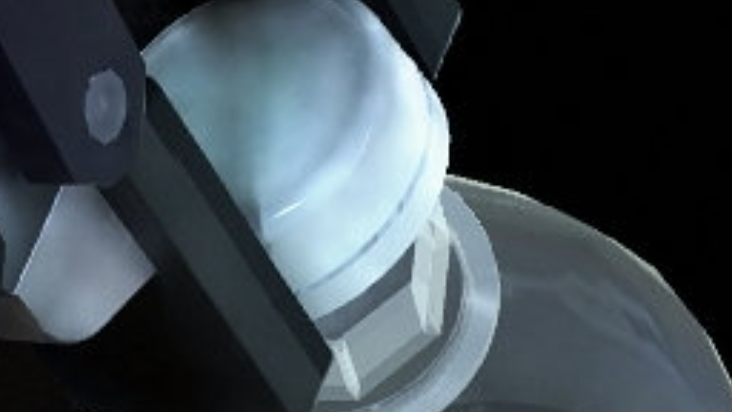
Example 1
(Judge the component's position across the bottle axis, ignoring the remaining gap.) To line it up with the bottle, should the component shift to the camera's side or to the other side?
the camera's side

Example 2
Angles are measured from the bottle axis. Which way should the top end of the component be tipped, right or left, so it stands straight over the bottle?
It should be tipped right.

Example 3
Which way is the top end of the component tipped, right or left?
It's tipped left.

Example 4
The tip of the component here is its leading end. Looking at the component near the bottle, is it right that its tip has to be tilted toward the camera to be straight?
No

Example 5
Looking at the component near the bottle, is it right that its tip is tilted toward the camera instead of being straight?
Yes

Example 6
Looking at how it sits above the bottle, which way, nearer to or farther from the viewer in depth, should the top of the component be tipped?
Toward the viewer

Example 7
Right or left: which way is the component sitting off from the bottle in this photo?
right
